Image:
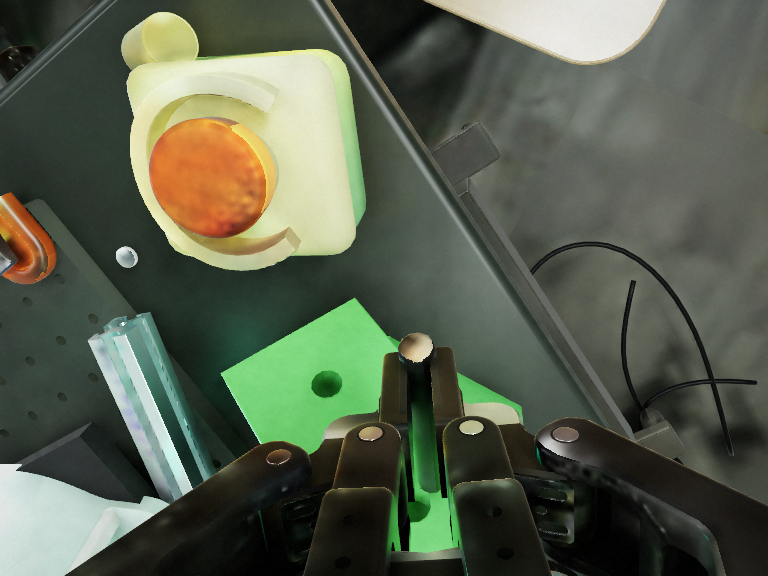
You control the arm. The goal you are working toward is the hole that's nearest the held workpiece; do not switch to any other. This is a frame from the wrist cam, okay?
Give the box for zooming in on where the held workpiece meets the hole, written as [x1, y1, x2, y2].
[350, 430, 480, 560]
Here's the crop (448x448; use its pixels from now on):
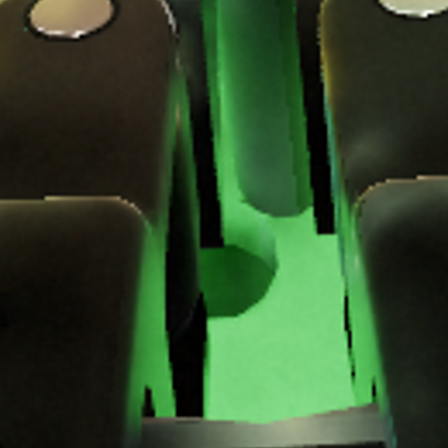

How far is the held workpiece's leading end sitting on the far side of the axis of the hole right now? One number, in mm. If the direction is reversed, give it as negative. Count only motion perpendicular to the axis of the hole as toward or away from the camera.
5.0

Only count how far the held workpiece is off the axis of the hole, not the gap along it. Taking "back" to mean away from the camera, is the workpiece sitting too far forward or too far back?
too far back

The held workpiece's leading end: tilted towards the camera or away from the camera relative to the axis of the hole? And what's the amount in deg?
away, 1 deg

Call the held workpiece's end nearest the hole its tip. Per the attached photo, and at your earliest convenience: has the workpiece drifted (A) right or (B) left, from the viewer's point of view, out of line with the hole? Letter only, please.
A
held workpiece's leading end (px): (281, 180)
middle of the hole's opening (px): (214, 256)
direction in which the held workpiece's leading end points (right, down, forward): [0.11, 0.62, 0.77]
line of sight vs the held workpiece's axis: 22 deg
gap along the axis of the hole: 5.6 mm
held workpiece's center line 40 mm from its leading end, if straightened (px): (264, 2)
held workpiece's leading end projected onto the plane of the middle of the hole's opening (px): (283, 201)
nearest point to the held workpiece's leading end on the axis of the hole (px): (211, 235)
